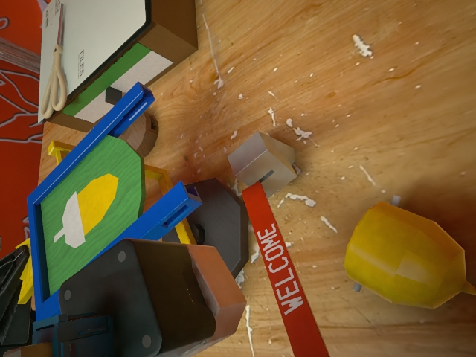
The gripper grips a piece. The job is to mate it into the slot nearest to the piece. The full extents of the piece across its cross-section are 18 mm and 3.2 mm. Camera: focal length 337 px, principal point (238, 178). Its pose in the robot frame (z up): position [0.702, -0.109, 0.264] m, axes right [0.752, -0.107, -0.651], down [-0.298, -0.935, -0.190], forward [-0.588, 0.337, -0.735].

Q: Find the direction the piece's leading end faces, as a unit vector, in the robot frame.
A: [-0.39, 0.88, -0.26]

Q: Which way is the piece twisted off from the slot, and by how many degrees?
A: Clockwise, 9.4°

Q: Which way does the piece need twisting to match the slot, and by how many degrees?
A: Counterclockwise, 9.4°

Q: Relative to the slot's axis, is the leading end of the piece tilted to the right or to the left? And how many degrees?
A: 1.3° right

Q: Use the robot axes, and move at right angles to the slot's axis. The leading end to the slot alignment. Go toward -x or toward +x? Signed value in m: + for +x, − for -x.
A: 0.0108

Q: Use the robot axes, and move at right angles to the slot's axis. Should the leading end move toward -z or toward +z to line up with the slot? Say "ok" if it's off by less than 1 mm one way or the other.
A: -z

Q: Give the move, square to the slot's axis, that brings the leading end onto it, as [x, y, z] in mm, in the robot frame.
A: [10.8, 3.1, -6.8]
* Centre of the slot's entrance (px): (264, 177)
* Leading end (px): (250, 186)
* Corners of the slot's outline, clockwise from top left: (254, 183), (271, 169), (274, 172), (257, 185)
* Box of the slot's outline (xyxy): [254, 169, 274, 185]
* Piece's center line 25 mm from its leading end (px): (258, 208)
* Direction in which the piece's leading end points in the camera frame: [-0.22, -0.66, 0.72]
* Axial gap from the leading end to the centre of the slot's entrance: 0.0031 m
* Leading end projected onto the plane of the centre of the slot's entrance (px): (249, 183)
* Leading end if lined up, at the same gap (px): (265, 180)
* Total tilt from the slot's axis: 1.3°
